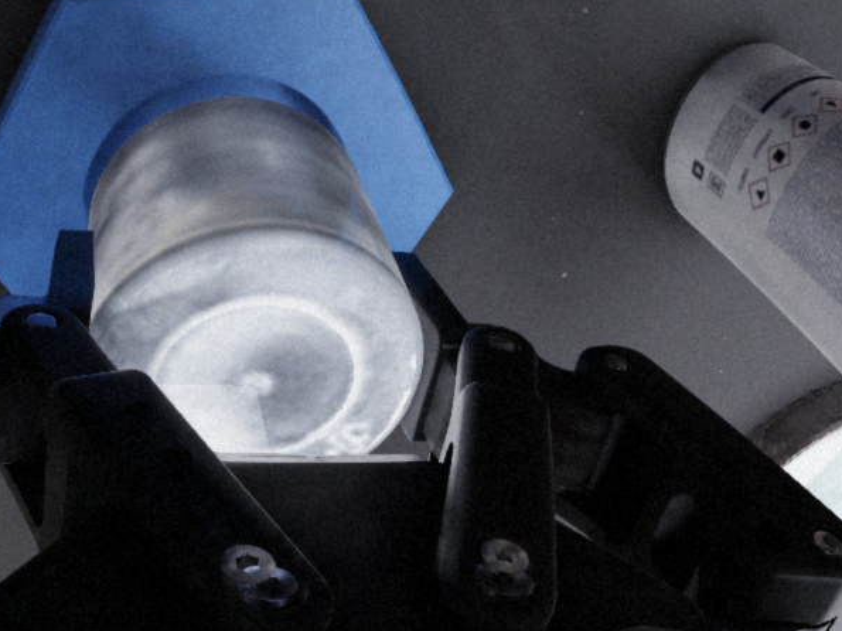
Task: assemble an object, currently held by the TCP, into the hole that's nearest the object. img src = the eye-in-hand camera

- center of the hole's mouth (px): [212, 210]
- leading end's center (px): [220, 232]
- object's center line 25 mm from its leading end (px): [231, 302]
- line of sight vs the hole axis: 30 degrees
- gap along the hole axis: 9.9 mm
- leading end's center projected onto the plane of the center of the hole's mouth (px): [213, 210]
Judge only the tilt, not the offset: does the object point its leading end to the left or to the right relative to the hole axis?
right
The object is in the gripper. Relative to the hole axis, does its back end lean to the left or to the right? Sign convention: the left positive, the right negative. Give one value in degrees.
4
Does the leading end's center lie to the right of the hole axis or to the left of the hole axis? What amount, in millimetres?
right, 0.4 mm
